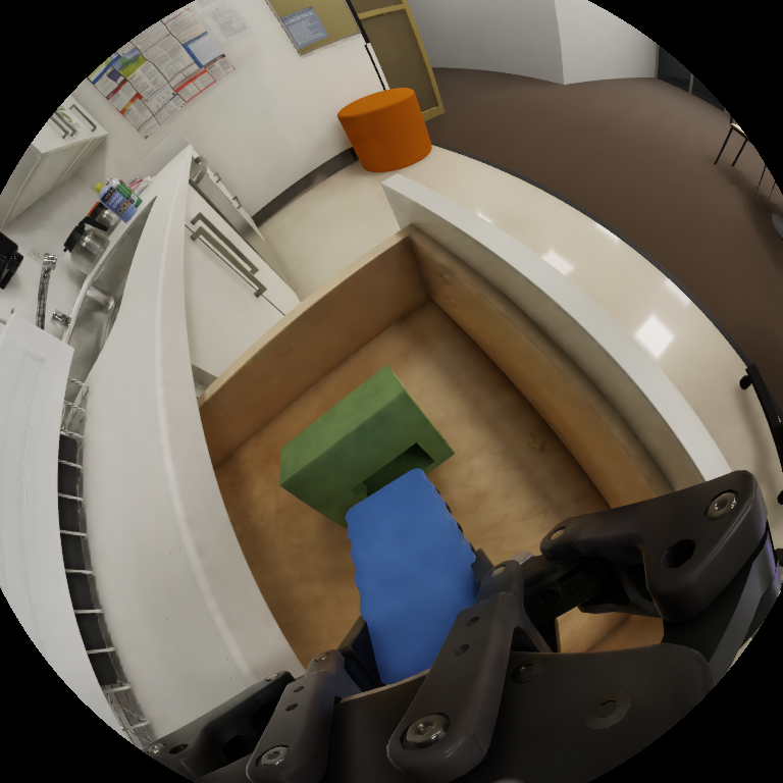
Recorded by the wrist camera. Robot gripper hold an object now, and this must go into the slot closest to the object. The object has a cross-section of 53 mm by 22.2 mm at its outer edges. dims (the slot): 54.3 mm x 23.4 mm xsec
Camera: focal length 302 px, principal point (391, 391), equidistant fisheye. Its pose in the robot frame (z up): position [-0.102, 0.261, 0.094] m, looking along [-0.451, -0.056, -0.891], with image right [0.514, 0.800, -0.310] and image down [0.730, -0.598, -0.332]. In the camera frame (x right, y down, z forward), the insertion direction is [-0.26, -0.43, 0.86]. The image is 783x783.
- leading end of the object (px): (391, 499)
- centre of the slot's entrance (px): (392, 476)
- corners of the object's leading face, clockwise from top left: (347, 508), (415, 466), (433, 490), (368, 529)
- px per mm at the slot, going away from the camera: 1.1
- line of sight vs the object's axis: 40°
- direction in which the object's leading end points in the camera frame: [-0.21, -0.29, 0.93]
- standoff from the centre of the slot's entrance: 22 mm
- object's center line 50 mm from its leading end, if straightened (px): (418, 570)
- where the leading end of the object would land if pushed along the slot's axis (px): (381, 475)
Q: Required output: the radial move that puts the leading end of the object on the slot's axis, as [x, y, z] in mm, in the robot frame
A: [3.5, 4.5, -5.4]
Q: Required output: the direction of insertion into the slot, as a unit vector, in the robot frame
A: [-0.84, 0.00, -0.54]
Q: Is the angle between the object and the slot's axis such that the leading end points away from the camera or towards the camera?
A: away
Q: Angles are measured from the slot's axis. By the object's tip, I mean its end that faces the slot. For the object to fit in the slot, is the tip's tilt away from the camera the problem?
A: Yes
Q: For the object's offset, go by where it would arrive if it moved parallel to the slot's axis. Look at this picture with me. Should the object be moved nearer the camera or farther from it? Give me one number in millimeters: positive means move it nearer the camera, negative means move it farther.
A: -5 mm
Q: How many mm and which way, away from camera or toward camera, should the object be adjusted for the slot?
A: 5 mm away from the camera.
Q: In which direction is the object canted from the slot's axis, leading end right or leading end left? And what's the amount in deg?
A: right, 1°
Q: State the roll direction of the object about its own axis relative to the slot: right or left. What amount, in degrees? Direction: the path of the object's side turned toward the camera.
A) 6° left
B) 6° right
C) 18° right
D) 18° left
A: B
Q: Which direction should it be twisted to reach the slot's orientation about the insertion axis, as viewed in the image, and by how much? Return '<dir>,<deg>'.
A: counterclockwise,6
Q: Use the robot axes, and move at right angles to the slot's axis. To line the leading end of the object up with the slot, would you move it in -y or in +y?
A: +y
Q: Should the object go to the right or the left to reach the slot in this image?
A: The right
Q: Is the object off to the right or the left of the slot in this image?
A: The left
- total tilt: 10°
